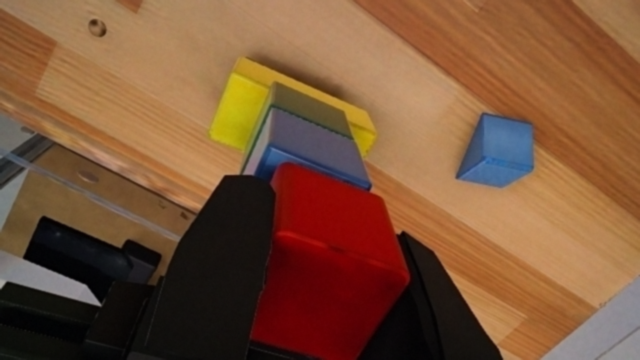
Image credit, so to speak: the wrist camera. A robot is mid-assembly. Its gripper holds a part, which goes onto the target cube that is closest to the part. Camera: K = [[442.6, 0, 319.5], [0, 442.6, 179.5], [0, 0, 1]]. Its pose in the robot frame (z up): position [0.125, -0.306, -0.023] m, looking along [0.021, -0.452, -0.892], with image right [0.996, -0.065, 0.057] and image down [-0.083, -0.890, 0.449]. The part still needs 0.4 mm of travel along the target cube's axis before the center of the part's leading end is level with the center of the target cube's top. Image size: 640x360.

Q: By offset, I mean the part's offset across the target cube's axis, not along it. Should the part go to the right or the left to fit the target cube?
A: It should go to the left.
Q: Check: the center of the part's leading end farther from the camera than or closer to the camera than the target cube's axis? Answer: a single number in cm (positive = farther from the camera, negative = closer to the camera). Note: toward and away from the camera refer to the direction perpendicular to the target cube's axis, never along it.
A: 0.36
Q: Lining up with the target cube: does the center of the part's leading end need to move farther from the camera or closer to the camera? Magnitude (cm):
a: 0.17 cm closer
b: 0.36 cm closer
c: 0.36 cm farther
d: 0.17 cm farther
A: b
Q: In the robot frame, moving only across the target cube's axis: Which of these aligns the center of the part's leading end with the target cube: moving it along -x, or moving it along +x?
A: -x
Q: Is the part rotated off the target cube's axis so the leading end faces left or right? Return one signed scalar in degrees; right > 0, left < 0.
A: 0.5
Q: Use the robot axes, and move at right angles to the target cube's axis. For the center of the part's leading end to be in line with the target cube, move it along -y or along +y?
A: +y
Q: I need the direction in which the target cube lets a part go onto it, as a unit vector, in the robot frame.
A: [0.00, 0.00, -1.00]
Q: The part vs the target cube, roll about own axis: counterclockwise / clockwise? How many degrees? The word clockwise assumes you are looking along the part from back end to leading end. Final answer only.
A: counterclockwise, 0.7 deg
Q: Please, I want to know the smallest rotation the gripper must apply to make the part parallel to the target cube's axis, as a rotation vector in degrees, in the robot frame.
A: [-1, 1, 0]
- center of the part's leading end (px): (312, 223)
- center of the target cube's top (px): (299, 211)
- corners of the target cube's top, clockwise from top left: (267, 142), (375, 185), (326, 270), (226, 236)
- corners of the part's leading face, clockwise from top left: (281, 157), (388, 198), (340, 279), (240, 247)
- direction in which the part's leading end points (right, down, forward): [-0.05, -0.47, 0.88]
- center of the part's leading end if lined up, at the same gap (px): (299, 212)
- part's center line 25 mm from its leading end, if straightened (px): (317, 287)
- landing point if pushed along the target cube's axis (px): (312, 222)
